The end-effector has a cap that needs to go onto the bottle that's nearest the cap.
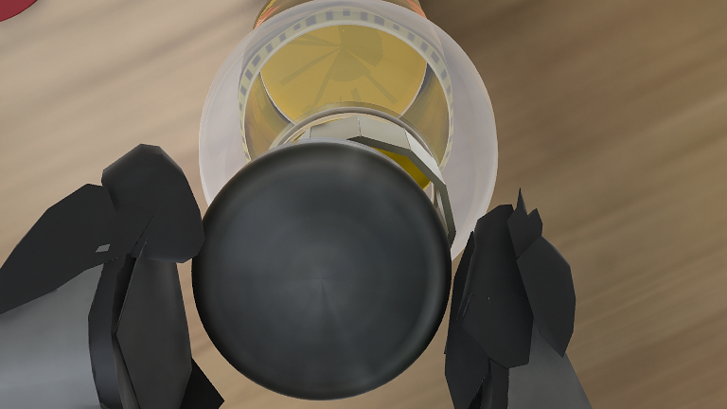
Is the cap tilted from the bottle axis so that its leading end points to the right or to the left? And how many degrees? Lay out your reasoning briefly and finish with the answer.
Leading end at (322, 255)
10 mm back along its center line: (322, 266)
If it were straight, that would be at (322, 279)
The difference has a component of 0.6 px to the right
At about 6.11 px/mm, that's 0.6 / 6.11 = 0.1 mm
Its back end leans asin(0.1 / 10) = 1° that way, so its leading end points to the left
Answer: left, 1°
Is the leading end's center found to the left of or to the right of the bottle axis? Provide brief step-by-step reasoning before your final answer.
Leading end at (322, 255), bottle at (357, 231)
Gap along the axis ≈ 6.0 mm
Pushed straight on, it lands at (323, 243)
Its miss has a component of 35.0 px to the left
Scale that way ≈ 5.51 px/mm
Offset = 35.0 / 5.51 = 6.4 mm
Answer: left
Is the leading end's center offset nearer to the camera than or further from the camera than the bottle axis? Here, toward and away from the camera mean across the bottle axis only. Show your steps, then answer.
Leading end at (322, 255), bottle at (357, 231)
Gap along the axis ≈ 6.0 mm
Pushed straight on, it lands at (323, 243)
Its miss has a component of 10.4 px further from the camera
Scale that way ≈ 5.14 px/mm
Offset = 10.4 / 5.14 = 2.0 mm
Answer: further
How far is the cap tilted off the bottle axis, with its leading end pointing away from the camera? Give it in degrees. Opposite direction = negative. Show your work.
If it were straight, the cap would be seen about 23° from end-on
It's seen about 10° from end-on
Its back end leans 23 - 10 = 13° nearer to the camera, so its leading end points further from the camera
Answer: +13
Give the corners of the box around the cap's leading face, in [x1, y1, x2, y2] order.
[204, 137, 440, 370]
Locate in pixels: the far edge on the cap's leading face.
(326, 370)
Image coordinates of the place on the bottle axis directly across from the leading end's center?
(358, 243)
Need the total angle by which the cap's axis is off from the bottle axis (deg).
12°
